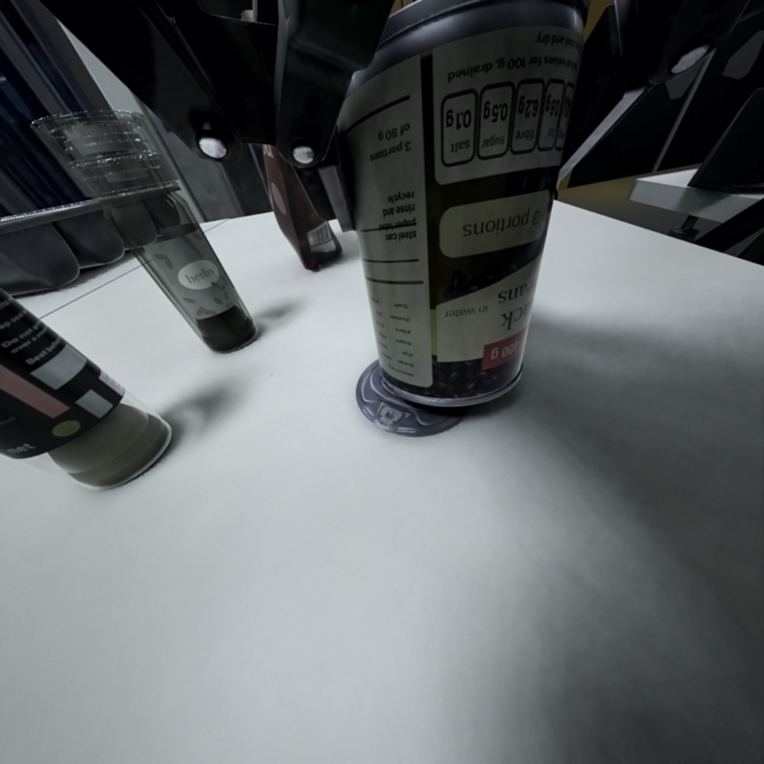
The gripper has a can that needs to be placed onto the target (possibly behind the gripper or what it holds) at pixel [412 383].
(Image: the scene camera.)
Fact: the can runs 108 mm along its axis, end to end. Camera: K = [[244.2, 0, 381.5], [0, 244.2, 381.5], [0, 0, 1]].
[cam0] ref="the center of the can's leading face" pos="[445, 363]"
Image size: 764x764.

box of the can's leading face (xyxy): [380, 335, 521, 407]
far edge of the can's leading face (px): [443, 335]
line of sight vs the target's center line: 45 deg
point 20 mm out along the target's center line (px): [411, 355]
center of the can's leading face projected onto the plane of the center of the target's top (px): [445, 373]
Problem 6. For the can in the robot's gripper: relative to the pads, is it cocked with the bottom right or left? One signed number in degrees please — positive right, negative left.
-2
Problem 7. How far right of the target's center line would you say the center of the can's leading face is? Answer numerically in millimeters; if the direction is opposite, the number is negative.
18
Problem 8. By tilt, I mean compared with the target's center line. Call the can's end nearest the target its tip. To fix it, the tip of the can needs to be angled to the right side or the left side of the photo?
It needs to be angled to the left side.
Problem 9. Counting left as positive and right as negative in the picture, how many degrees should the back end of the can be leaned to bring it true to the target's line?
-2°
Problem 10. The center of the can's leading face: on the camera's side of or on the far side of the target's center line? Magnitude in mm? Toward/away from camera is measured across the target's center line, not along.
8 mm to the far side
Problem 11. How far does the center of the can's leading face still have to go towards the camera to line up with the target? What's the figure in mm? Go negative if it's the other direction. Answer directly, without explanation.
8
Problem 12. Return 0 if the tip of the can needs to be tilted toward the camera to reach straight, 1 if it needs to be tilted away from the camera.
1
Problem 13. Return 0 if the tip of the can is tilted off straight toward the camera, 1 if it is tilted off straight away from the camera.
0
